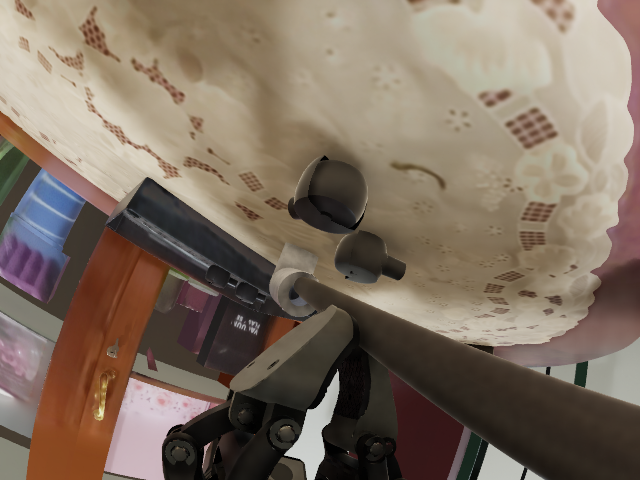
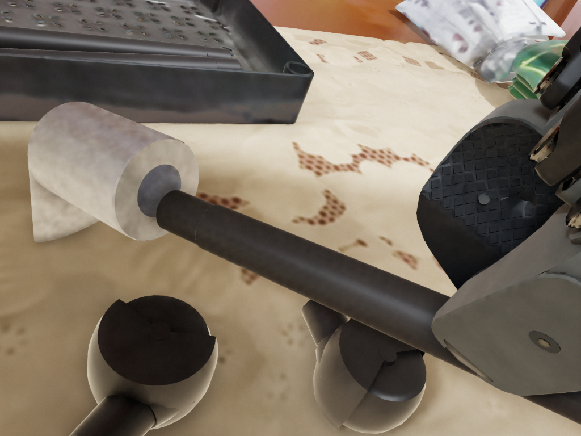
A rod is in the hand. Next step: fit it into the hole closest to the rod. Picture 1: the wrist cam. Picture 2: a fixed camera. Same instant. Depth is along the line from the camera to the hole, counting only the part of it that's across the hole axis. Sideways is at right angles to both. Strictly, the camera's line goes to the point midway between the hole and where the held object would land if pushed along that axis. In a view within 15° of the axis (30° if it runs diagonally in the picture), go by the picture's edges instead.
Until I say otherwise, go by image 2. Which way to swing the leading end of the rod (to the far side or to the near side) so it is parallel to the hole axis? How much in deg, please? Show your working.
Leading end at (170, 209)
50 mm back along its center line: (310, 269)
If it were straight, that would be at (304, 277)
The difference has a component of 1.4 px to the far side
At about 1.53 px/mm, that's 1.4 / 1.53 = 0.9 mm
Its back end leans asin(0.9 / 50) = 1° that way, so its leading end points to the near side
=> far side, 1°
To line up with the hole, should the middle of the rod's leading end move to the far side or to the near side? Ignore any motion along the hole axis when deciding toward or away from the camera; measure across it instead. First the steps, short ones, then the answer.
Image 2: leading end at (170, 209), hole at (160, 191)
Image 1: leading end at (302, 285), hole at (300, 294)
Let g be the gap along the axis, d the offset away from image 2's camera, and s the offset downward in image 2
s ≈ 3.5 mm
In image 2 it looks 5.2 mm out along the axis: 0.73 g + 0.68 d - 0.01 s = 5.2
In image 1 it looks -1.7 mm out along the axis: 0.27 g - 0.8 d + 0.54 s = -1.7
Solving: g = 2.3 mm, d = 5.3 mm
=> near side
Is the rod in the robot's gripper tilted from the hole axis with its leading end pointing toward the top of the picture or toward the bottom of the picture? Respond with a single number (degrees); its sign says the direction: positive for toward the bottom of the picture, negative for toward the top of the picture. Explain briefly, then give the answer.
Leading end at (170, 209)
50 mm back along its center line: (310, 269)
If it were straight, that would be at (304, 277)
The difference has a component of 9.9 px toward the top of the picture
At about 3.89 px/mm, that's 9.9 / 3.89 = 2.5 mm
Its back end leans asin(2.5 / 50) = 3° that way, so its leading end points toward the bottom of the picture
=> 3
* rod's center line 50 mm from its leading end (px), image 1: (320, 297)
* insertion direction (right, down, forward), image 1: [-0.30, 0.03, 0.95]
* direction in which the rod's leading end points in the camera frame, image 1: [-0.24, 0.03, 0.97]
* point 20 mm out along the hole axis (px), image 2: (208, 215)
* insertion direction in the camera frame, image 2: [-0.81, -0.36, 0.47]
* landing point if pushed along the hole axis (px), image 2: (165, 206)
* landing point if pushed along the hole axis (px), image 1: (301, 285)
